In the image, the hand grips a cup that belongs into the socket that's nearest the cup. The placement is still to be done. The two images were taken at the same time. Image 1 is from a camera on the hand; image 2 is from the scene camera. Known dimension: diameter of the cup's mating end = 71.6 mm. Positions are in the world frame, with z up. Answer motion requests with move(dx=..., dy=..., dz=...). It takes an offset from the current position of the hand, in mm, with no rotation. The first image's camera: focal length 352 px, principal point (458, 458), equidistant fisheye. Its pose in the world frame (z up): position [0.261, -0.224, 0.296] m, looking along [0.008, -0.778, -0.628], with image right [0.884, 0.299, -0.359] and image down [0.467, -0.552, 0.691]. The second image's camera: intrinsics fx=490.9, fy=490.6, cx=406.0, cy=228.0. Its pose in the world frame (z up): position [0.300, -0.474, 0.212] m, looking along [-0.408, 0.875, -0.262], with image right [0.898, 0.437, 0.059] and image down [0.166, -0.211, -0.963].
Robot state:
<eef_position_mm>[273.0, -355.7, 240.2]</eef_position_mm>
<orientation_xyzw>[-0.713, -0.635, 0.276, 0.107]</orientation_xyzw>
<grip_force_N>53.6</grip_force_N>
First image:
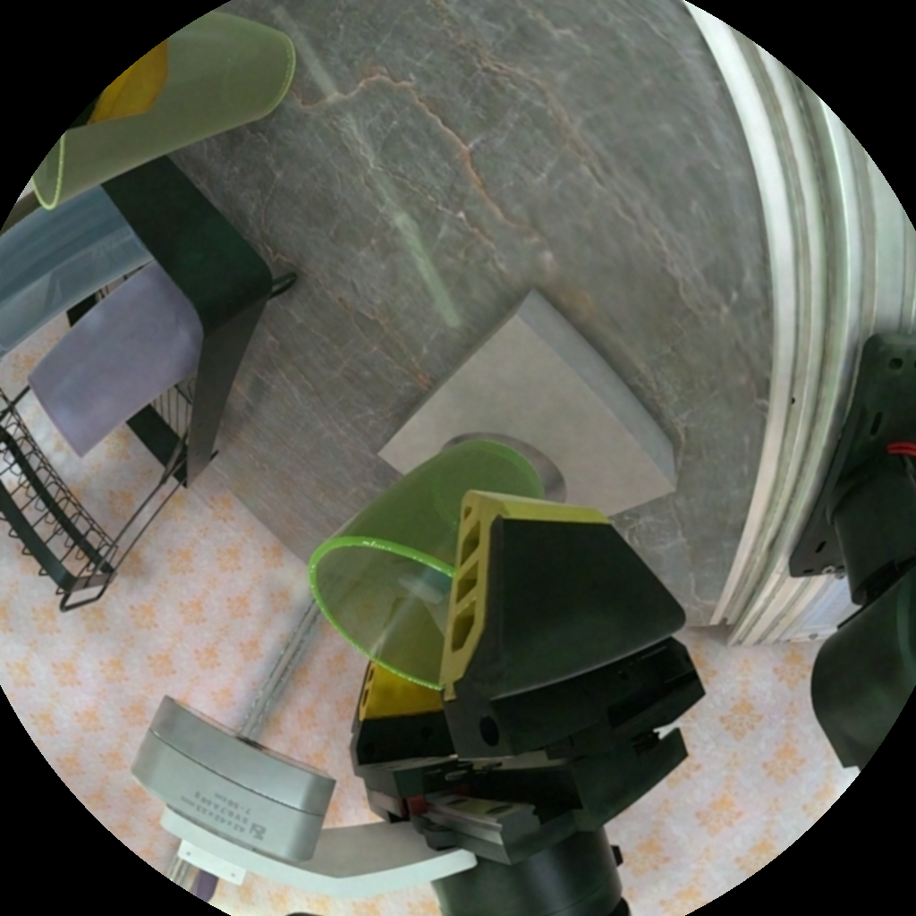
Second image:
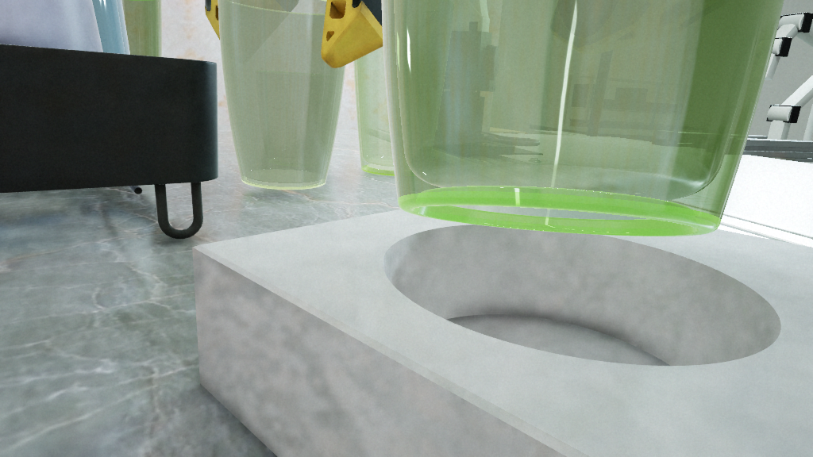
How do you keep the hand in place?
move(dx=0.0, dy=0.0, dz=0.0)

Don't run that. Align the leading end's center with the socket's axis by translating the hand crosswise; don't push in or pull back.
move(dx=4.7, dy=-0.7, dz=0.0)
